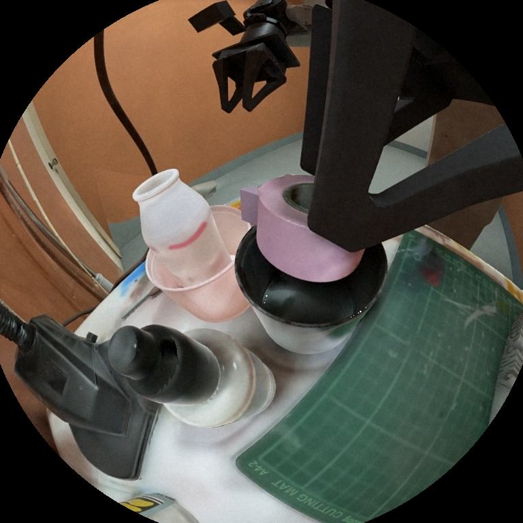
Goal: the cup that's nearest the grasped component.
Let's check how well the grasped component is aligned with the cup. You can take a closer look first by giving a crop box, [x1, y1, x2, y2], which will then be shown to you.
[190, 90, 460, 360]
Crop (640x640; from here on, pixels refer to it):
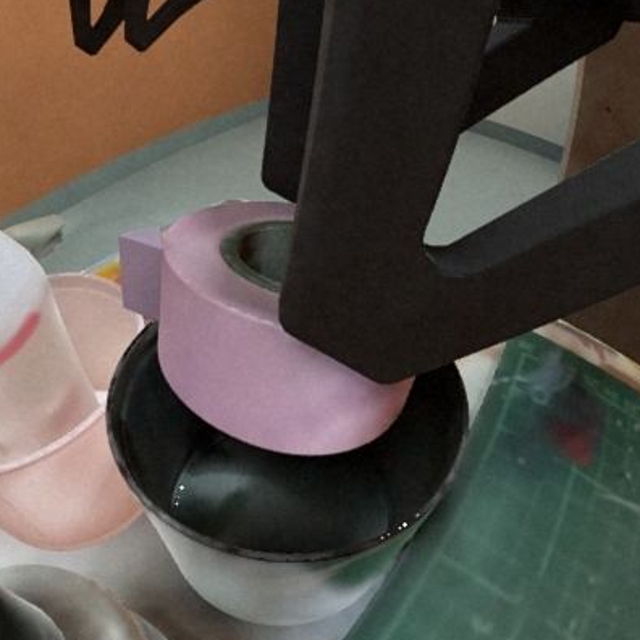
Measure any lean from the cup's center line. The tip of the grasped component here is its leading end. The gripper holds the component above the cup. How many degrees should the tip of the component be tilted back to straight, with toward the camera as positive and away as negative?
-8°
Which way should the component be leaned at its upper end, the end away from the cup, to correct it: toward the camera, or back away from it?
Toward the camera
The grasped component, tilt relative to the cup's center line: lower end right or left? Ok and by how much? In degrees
10° left
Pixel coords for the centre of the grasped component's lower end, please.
(287, 355)
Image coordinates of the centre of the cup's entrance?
(288, 380)
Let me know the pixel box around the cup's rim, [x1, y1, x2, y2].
[111, 275, 463, 552]
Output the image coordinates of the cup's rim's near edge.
(279, 554)
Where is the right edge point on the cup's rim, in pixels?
(460, 385)
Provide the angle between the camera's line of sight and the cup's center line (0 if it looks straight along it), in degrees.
42
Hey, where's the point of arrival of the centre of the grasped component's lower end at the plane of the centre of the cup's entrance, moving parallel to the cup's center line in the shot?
(286, 380)
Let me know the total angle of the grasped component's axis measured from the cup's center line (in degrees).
13
